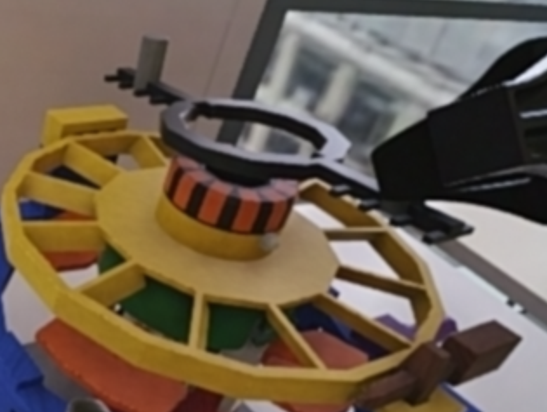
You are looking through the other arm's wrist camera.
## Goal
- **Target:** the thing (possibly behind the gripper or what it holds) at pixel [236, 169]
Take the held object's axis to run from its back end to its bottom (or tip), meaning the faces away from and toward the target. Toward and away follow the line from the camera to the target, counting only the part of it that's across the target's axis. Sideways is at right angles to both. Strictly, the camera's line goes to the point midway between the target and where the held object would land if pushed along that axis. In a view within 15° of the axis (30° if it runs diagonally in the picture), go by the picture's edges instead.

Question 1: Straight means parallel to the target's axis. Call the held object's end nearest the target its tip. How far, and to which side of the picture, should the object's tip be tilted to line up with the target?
5° to the left
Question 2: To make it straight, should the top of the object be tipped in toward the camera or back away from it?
It should be tipped 2 degrees in toward the camera.
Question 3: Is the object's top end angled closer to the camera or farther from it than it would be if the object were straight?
It's angled farther from the camera.
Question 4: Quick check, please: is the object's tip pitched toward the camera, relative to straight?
Yes
